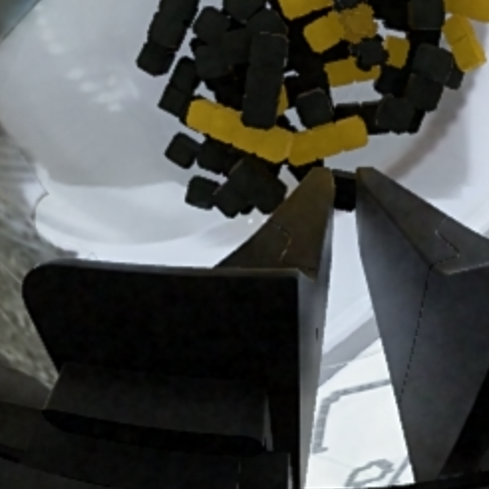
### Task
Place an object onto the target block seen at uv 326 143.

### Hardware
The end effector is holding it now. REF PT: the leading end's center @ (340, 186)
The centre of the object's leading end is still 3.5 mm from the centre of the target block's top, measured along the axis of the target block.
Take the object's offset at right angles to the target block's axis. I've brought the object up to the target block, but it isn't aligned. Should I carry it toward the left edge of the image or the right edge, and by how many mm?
The left edge, 2.4 mm
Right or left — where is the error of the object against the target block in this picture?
Right
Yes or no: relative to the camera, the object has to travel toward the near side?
Yes
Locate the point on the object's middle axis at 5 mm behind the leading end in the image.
(342, 192)
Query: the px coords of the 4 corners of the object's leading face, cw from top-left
(328, 167), (360, 173), (353, 204), (320, 198)
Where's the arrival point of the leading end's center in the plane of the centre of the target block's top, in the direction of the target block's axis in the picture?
(340, 182)
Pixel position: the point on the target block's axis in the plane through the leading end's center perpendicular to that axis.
(327, 146)
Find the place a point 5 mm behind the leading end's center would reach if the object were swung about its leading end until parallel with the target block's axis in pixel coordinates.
(341, 192)
